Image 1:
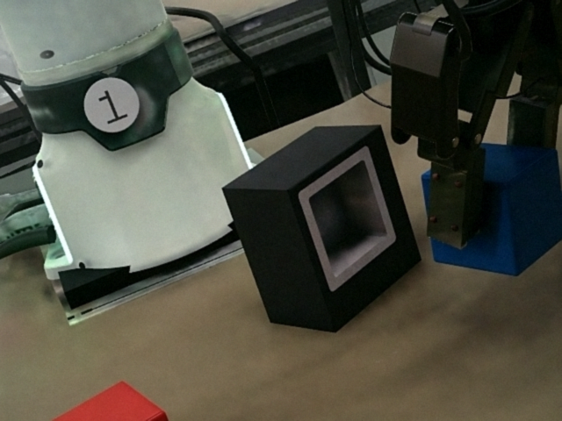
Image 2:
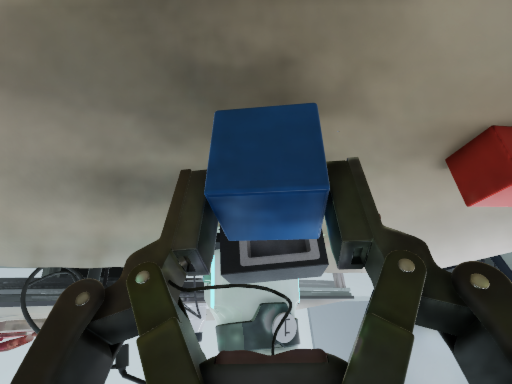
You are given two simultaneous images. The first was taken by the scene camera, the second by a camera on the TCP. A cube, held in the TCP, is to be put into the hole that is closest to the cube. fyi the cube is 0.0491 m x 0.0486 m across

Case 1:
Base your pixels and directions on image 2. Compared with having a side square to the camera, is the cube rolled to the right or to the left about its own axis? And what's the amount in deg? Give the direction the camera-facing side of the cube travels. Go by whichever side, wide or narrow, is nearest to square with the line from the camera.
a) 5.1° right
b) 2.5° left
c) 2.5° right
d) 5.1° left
d
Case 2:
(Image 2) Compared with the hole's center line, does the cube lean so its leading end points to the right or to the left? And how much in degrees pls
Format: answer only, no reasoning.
Right, 0.7°
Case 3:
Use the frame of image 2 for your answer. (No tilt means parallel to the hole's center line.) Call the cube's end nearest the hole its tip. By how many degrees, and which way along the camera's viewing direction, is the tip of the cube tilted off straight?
5.5° toward the camera
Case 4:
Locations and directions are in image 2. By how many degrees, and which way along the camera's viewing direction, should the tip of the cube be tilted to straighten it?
5.5° away from the camera
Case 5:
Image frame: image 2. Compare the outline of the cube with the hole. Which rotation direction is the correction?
Counterclockwise
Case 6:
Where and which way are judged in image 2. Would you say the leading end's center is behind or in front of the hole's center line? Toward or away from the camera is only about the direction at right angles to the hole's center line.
In front
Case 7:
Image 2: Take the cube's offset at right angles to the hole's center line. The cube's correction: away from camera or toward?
Away from the camera.
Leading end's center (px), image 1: [452, 200]
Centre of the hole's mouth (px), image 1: [349, 217]
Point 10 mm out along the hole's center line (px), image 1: [362, 218]
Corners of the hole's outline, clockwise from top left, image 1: [307, 198], [363, 158], [387, 235], [334, 278]
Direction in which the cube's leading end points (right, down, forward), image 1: [-0.73, -0.11, 0.67]
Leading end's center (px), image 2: [272, 201]
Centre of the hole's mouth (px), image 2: [275, 225]
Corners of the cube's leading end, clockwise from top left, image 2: [232, 169], [311, 165], [319, 239], [227, 242]
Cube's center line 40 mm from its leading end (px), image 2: [266, 157]
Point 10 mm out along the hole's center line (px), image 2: [275, 221]
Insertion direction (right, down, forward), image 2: [0.09, 0.45, 0.89]
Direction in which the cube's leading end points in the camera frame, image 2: [0.11, 0.53, 0.84]
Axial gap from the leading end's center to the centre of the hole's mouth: 0.0753 m
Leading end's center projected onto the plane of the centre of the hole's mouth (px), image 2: [276, 239]
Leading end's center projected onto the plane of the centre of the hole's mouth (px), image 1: [344, 197]
